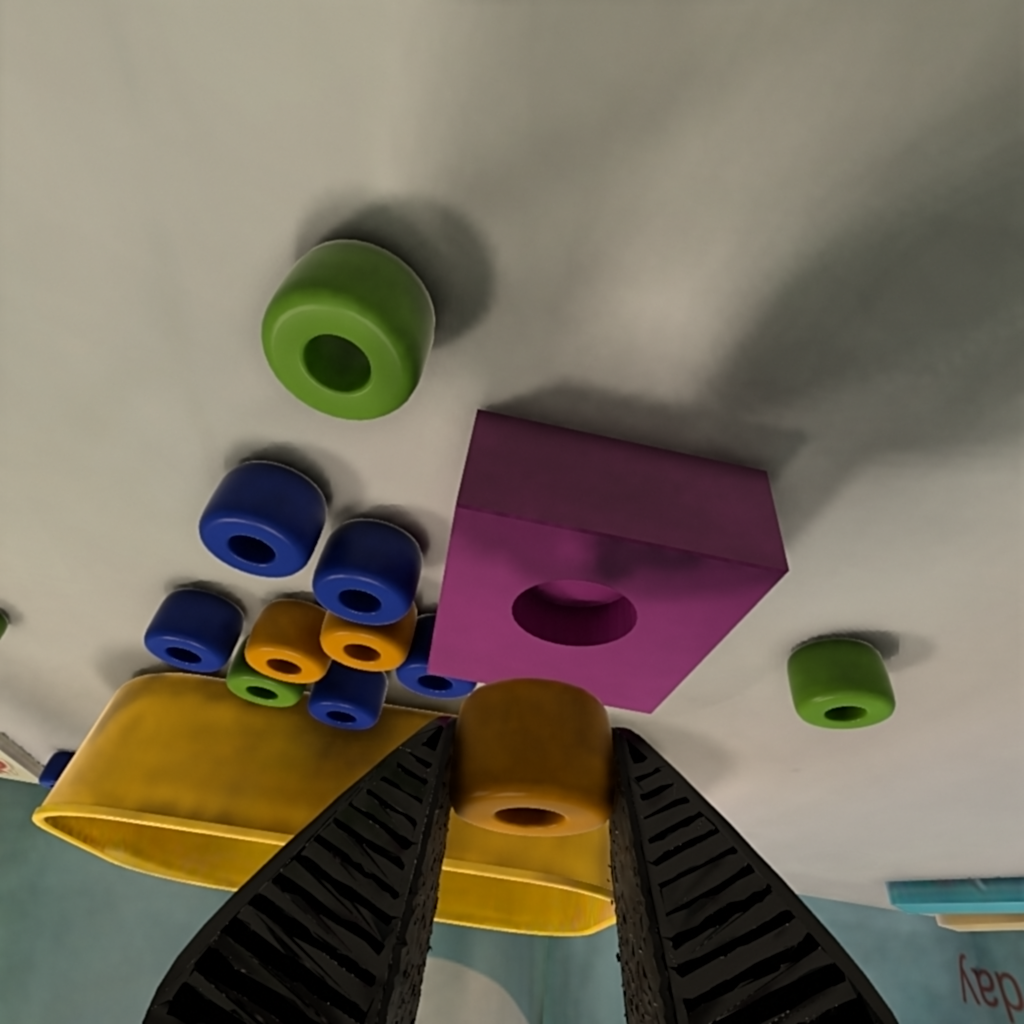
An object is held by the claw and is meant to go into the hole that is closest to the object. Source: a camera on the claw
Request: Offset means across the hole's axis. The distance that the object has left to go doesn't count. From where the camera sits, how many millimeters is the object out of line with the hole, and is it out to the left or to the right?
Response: 6.7 mm, to the left
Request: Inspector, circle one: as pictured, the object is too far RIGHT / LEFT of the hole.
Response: Left
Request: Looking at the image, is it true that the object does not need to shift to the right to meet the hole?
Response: No
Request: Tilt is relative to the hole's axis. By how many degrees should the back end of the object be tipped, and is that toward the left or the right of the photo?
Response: 3°, toward the left.
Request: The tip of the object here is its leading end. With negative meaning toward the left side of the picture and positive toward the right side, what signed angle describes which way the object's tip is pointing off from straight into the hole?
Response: -3°
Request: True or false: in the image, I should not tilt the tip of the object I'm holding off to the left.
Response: True
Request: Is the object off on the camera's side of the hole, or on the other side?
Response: the camera's side
